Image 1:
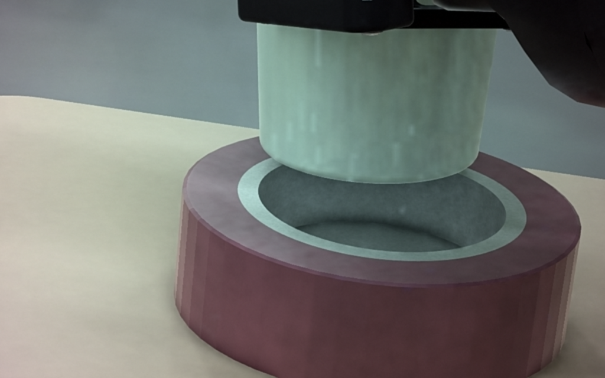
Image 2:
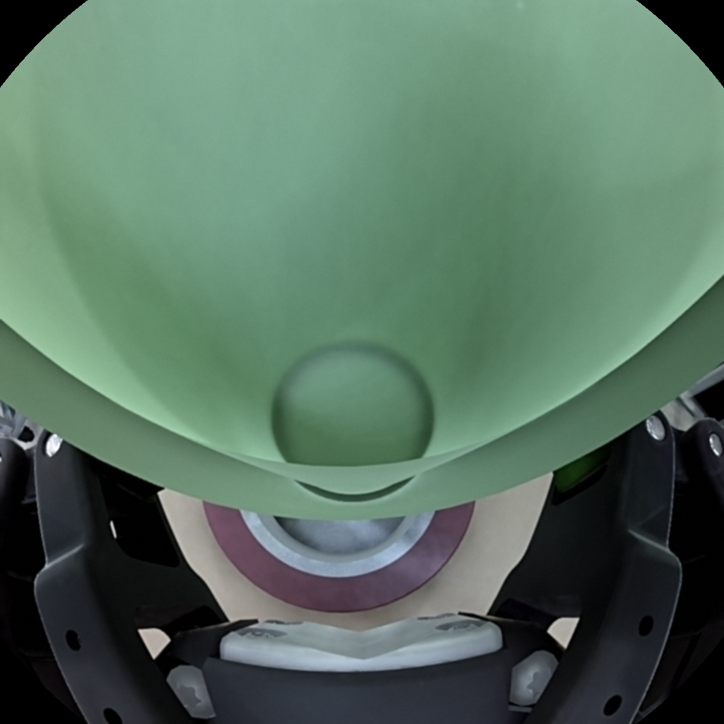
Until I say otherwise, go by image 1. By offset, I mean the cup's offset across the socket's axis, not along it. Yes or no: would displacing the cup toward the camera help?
Yes

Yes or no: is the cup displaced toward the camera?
No

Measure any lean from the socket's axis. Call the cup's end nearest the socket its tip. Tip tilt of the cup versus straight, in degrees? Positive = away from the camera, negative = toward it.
-3°

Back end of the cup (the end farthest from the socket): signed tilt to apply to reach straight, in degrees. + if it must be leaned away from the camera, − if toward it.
-3°

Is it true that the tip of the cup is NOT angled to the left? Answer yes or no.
yes

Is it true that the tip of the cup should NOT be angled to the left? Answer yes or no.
no

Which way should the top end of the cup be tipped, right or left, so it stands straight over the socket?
It should be tipped right.

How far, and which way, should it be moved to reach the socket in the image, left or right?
5.7 mm right
